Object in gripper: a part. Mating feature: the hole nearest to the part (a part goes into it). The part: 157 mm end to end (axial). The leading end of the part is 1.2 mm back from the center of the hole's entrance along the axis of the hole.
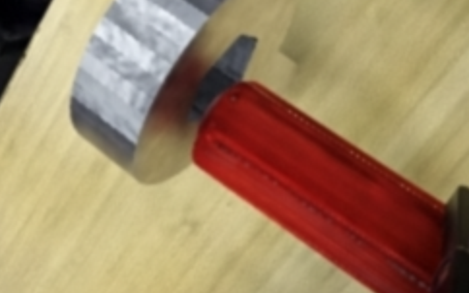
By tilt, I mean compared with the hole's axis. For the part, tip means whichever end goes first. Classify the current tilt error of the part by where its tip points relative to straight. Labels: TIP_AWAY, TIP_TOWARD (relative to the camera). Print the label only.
TIP_TOWARD
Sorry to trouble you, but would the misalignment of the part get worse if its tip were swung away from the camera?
No
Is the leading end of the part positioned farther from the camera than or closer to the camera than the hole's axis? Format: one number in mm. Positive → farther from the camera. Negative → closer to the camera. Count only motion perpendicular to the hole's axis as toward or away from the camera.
2.6
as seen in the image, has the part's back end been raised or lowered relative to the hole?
it's been raised.
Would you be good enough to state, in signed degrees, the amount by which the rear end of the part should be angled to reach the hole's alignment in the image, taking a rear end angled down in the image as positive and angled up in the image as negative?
+2°
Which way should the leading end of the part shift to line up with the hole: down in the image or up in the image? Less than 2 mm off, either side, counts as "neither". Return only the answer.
Up
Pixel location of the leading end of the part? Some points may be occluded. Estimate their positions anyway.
(209, 111)
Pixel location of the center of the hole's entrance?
(223, 79)
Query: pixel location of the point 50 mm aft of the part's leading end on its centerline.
(369, 220)
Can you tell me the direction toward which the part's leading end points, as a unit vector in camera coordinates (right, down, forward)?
[-0.81, -0.52, 0.28]
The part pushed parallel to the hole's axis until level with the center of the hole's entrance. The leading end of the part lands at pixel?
(206, 108)
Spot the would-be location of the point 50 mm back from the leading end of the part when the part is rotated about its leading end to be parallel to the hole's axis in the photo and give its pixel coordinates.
(366, 224)
